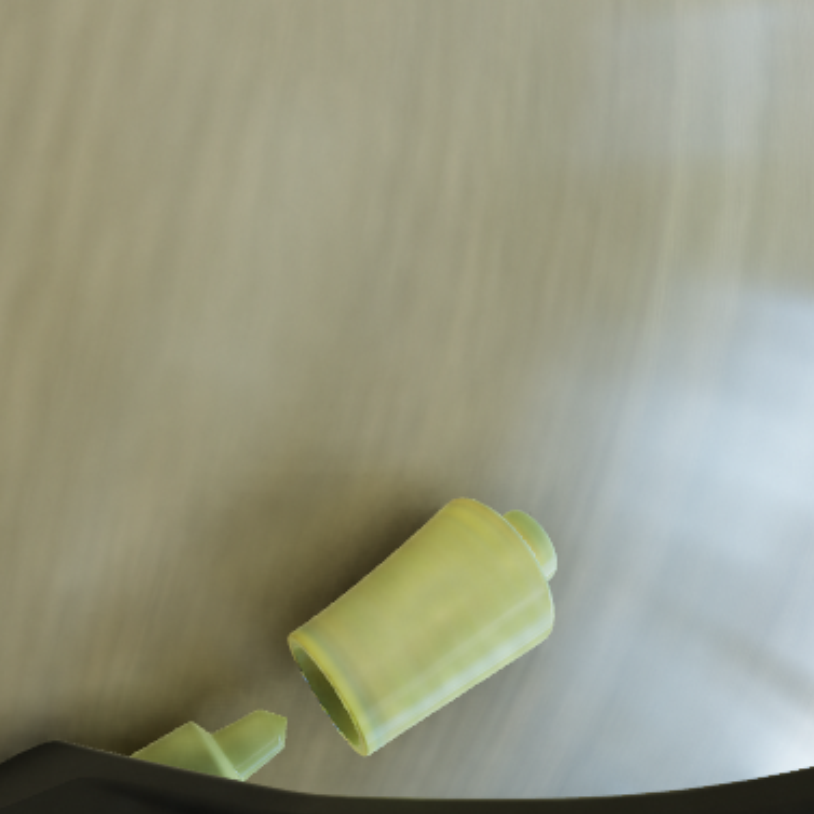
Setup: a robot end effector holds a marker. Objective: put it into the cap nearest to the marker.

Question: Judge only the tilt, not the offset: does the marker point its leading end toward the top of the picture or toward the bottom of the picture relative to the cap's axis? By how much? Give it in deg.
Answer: up, 1.3°
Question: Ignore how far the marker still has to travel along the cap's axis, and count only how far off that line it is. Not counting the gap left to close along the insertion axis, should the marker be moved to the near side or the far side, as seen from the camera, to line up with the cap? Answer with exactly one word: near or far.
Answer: near
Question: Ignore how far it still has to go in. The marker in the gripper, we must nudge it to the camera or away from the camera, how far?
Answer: To the camera, 3.6 mm.
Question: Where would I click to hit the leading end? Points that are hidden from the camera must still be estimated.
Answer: [286, 717]
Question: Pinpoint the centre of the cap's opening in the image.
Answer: [326, 696]
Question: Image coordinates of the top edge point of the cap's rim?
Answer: [294, 646]
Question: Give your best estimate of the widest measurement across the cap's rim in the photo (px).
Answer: 118 px
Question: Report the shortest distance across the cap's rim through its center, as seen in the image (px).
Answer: 18 px
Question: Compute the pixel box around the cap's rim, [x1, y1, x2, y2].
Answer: [294, 646, 359, 745]
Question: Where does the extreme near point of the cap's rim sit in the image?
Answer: [335, 690]
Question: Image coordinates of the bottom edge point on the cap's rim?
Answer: [358, 746]
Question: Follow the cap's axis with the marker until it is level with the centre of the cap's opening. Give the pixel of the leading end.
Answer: [320, 695]
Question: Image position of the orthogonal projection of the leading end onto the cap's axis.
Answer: [291, 720]
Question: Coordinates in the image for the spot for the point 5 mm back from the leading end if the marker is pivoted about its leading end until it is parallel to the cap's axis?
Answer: [248, 742]
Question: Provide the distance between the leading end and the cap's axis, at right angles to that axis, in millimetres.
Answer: 3.6 mm
